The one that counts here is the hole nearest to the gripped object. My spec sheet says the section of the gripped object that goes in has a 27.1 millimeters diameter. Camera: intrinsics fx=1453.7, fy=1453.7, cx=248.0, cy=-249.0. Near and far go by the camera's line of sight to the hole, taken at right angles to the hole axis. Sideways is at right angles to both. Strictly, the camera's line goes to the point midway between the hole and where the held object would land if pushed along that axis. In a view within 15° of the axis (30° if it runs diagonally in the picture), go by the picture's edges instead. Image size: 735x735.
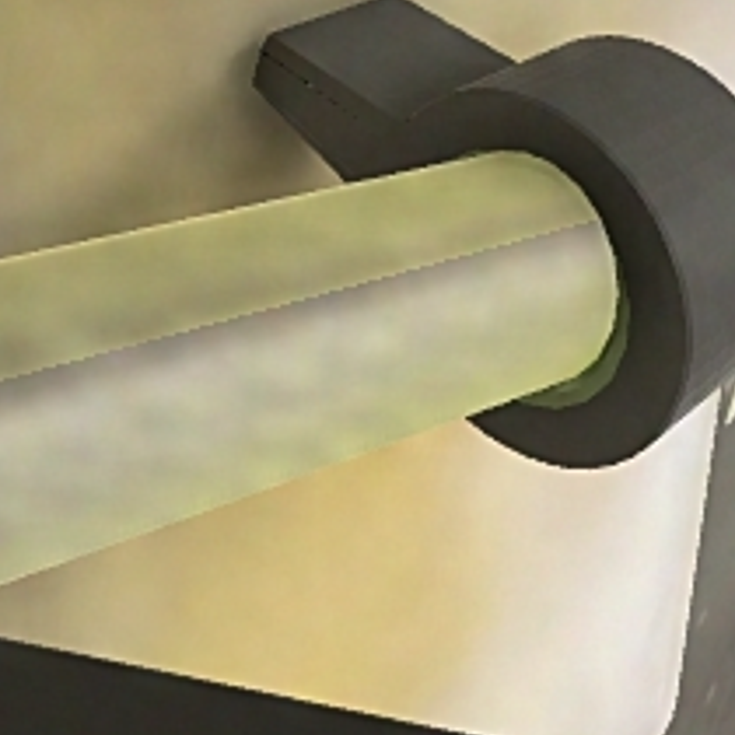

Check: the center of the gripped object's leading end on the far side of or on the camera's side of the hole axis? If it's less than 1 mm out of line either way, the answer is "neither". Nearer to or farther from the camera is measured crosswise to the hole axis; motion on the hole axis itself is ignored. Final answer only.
Camera's side

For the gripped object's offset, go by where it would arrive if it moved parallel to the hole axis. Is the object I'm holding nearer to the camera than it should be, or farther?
It's nearer than it should be.

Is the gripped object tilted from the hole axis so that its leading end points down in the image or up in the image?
Down

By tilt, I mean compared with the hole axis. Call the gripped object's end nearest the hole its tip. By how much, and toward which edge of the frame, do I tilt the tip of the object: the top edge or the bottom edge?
10° toward the top edge

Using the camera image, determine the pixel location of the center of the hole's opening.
x=515, y=277

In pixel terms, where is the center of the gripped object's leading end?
x=527, y=264

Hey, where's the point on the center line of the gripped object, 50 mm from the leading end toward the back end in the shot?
x=212, y=342

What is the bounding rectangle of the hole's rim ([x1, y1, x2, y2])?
[425, 163, 615, 392]

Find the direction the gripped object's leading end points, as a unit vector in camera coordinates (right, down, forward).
[0.75, 0.08, 0.66]

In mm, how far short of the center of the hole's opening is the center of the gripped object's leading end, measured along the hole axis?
2.6 mm

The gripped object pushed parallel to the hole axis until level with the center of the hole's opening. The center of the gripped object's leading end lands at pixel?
x=539, y=257

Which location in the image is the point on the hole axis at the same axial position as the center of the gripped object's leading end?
x=503, y=284
